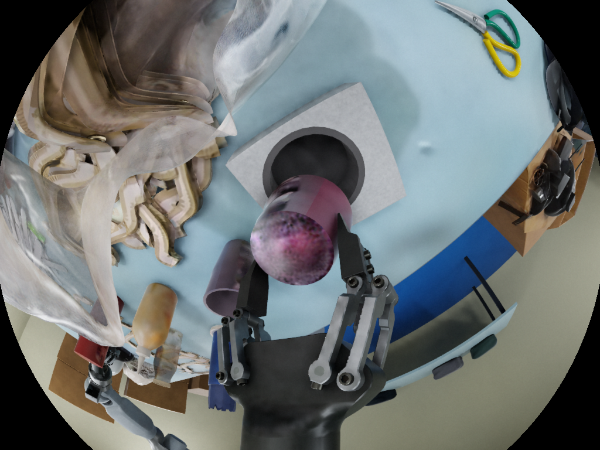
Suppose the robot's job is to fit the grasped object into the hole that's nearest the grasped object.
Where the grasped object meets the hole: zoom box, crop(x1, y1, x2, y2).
crop(200, 90, 400, 290)
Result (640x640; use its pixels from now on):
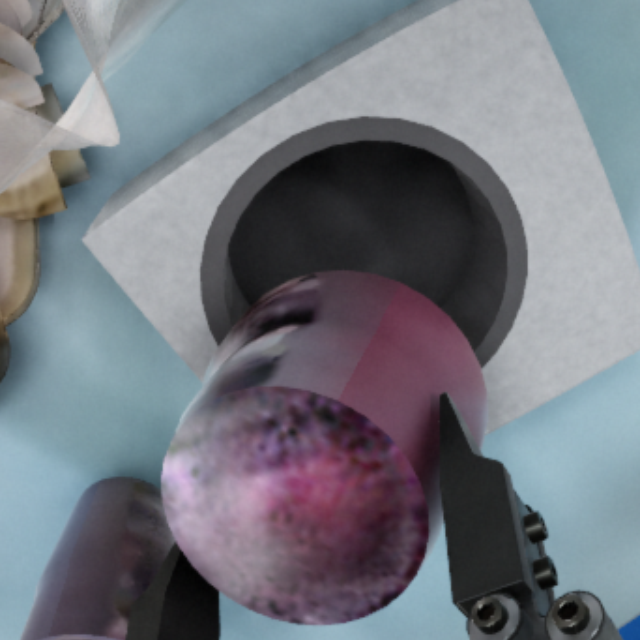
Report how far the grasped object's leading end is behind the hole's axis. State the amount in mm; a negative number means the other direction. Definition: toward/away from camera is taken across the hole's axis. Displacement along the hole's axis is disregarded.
29
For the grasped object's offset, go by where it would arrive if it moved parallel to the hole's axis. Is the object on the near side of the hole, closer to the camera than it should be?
No
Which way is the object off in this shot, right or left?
It's off to the left.
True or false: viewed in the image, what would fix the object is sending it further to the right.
True
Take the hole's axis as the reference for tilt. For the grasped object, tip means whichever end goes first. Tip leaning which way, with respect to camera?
Away from the camera.
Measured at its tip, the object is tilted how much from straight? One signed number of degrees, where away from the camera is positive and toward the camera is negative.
+15°
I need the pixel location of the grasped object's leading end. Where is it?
(347, 408)
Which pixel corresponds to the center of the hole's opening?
(369, 283)
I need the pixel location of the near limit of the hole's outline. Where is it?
(330, 146)
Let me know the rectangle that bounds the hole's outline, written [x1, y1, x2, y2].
[223, 141, 507, 404]
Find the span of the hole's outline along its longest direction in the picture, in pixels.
286 px
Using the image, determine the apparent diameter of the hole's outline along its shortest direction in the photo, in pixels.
259 px
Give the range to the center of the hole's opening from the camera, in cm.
19.8 cm
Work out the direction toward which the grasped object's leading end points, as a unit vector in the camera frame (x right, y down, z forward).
[0.25, -0.42, 0.87]
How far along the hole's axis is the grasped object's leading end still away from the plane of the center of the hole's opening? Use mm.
16 mm
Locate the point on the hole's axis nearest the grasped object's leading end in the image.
(378, 306)
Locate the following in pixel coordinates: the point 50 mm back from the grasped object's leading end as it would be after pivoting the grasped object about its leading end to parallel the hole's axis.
(373, 526)
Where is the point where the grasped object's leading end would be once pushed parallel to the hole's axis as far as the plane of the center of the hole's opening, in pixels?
(341, 380)
